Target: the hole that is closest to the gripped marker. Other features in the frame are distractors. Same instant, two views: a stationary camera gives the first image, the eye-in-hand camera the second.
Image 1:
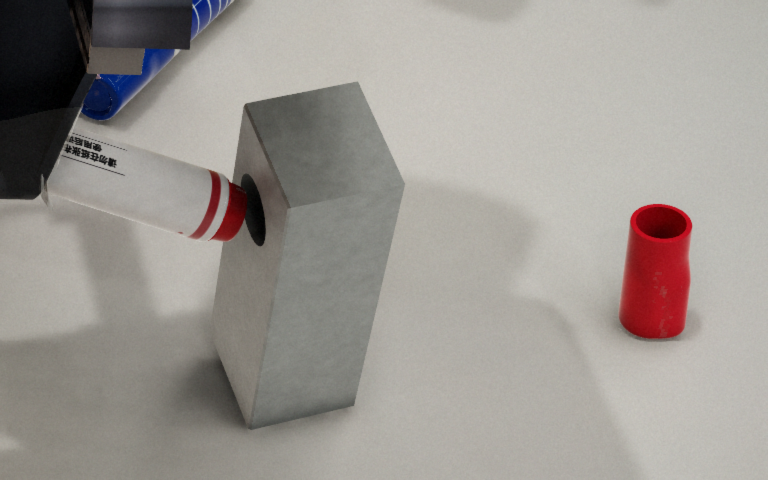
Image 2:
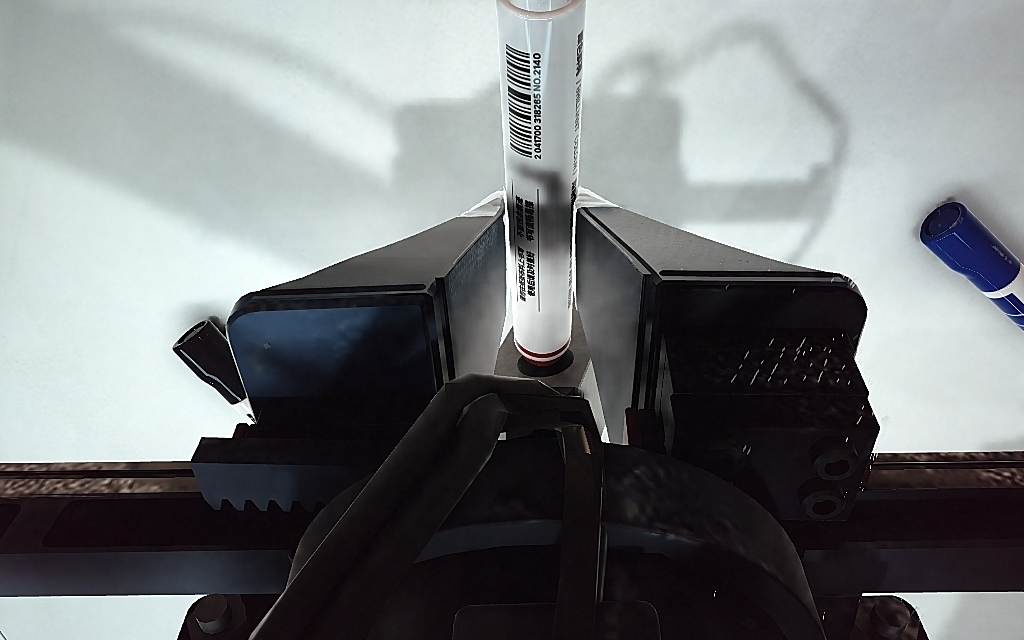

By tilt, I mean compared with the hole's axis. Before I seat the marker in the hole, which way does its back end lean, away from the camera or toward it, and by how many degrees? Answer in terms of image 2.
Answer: Toward the camera, by 28 degrees.
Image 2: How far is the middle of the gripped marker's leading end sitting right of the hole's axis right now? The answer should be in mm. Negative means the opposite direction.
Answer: -0.2
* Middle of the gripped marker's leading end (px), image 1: (235, 214)
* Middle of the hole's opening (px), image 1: (253, 209)
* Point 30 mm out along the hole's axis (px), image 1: (120, 237)
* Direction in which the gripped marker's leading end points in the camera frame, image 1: [0.85, 0.27, 0.45]
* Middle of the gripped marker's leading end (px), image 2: (542, 348)
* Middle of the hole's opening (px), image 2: (545, 360)
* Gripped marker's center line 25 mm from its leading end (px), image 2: (541, 298)
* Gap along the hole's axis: 4.1 mm
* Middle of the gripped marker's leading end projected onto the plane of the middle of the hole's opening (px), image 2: (544, 361)
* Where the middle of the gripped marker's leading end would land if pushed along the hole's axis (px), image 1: (253, 210)
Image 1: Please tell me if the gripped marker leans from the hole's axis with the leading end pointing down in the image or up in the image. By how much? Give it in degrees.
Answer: 27° down
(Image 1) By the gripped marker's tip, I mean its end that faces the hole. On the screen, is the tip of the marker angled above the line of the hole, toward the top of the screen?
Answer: No
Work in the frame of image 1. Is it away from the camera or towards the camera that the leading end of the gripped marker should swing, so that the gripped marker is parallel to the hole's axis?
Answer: Towards
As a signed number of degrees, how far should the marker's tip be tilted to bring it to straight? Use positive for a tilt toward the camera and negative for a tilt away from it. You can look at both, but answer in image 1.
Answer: +12°
